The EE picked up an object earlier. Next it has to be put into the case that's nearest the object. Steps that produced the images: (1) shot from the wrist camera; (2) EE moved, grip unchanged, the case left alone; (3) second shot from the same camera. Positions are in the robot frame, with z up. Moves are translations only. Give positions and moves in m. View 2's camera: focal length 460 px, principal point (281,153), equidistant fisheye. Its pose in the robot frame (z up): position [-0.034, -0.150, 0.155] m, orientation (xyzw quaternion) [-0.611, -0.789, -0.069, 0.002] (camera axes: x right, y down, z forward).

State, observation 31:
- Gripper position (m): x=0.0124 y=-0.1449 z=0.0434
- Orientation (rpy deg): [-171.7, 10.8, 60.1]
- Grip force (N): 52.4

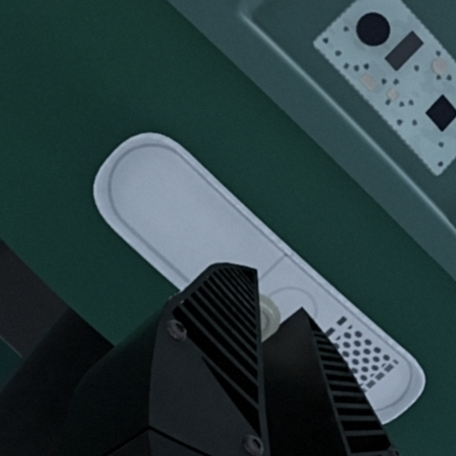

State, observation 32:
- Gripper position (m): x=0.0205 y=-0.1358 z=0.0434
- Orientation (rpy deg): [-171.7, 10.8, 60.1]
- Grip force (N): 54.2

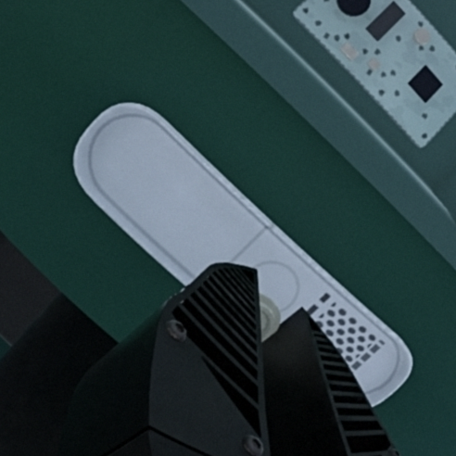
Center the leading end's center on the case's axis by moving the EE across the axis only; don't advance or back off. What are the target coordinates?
x=0.0227 y=-0.1317 z=0.0434
